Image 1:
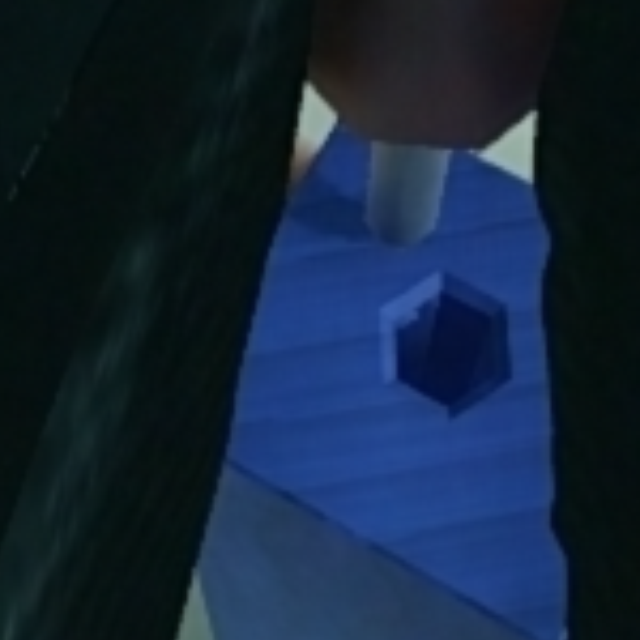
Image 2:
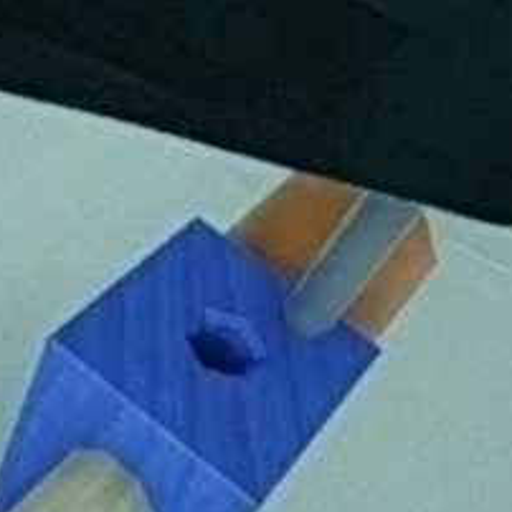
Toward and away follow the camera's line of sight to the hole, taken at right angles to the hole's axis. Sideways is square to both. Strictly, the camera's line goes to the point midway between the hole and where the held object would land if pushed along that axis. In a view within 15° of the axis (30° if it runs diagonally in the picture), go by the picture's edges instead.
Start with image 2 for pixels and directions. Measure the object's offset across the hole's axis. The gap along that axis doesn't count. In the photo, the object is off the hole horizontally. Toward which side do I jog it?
The left side
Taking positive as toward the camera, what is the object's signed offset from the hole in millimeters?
-5 mm
